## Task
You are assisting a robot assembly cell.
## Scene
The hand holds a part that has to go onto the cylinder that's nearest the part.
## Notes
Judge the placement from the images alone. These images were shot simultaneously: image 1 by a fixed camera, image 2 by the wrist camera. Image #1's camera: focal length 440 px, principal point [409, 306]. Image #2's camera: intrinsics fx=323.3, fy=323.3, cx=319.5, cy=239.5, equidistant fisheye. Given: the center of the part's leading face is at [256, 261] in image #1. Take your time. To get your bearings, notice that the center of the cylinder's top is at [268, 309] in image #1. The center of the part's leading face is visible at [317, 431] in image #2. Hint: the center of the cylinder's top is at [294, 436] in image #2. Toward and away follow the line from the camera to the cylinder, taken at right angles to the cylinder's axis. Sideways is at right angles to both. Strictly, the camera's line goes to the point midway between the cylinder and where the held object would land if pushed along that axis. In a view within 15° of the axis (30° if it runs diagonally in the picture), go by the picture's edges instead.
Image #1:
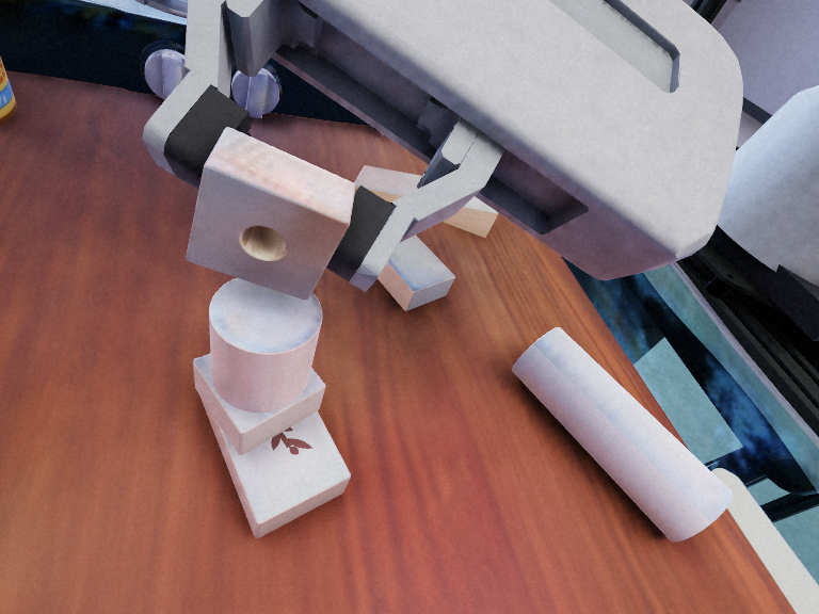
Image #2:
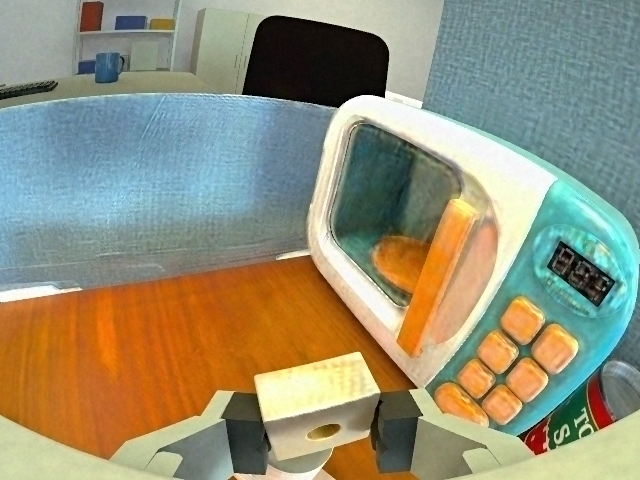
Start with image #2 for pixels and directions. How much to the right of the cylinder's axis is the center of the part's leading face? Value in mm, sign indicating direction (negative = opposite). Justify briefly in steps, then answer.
Lower end at [317, 431], cylinder at [294, 436]
Gap along the axis ≈ 12.5 mm
Pushed straight on, it lands at [309, 444]
Its miss has a component of 17.7 px to the right
Scale that way ≈ 2.87 px/mm
Offset = 17.7 / 2.87 = 6.2 mm
Answer: 6.2
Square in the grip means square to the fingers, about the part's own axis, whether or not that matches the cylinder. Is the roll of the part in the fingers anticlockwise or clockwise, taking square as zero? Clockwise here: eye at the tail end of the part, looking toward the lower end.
anticlockwise
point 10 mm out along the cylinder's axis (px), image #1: [270, 283]
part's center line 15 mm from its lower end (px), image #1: [271, 220]
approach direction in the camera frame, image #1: [-0.29, 0.66, 0.69]
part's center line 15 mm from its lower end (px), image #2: [316, 410]
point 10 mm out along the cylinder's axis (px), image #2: [298, 425]
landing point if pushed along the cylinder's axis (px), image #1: [254, 295]
